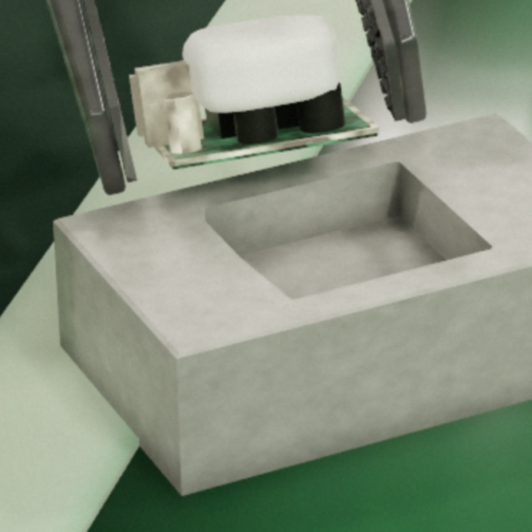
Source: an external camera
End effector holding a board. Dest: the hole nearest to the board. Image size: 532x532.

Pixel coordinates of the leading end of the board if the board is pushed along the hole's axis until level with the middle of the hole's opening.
(256, 172)
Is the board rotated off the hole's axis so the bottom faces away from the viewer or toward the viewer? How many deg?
toward, 16°
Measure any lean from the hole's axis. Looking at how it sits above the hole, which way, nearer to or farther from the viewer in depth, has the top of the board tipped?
Away from the viewer
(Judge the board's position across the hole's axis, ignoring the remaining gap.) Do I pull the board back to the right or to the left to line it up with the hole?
right
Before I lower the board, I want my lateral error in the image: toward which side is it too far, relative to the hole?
The left.
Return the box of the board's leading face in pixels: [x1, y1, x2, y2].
[135, 103, 381, 171]
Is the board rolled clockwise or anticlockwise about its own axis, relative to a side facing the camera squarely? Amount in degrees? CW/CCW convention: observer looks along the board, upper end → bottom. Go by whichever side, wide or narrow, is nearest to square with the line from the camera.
anticlockwise, 8°
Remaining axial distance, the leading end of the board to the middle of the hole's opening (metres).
0.0079 m
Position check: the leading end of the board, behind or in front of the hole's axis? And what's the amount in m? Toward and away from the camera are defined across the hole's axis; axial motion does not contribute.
behind, 0.0237 m
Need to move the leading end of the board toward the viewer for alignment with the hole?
yes
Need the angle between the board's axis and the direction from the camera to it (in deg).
79°
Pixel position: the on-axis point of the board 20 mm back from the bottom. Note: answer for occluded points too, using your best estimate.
(242, 36)
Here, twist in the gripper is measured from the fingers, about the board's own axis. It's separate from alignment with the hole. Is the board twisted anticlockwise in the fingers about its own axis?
yes
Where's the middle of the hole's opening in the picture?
(343, 229)
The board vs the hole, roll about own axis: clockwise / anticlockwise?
clockwise
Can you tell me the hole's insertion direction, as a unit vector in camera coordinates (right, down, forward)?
[0.01, 0.86, 0.50]
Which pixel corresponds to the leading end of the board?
(255, 136)
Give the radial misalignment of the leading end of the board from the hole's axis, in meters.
0.0289 m
